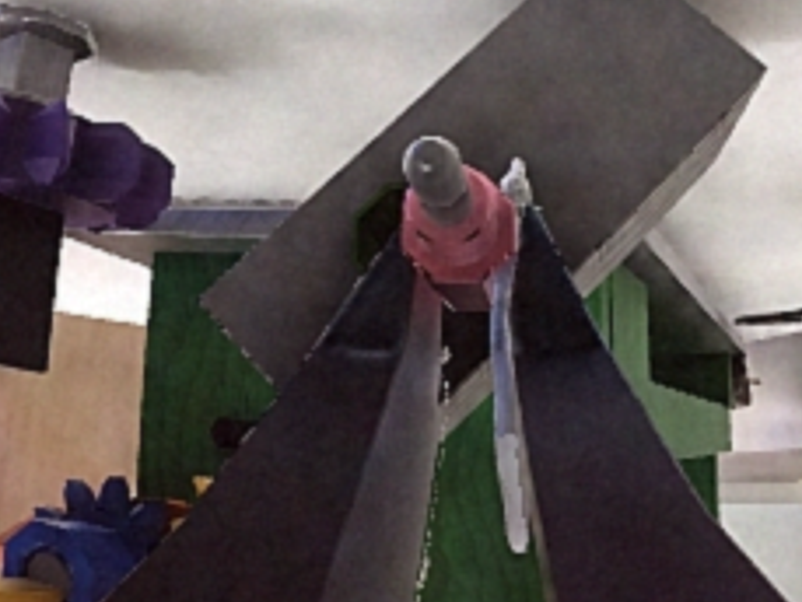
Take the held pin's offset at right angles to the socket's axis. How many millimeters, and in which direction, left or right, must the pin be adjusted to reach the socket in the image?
7 mm, left
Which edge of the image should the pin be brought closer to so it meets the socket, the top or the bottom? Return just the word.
top
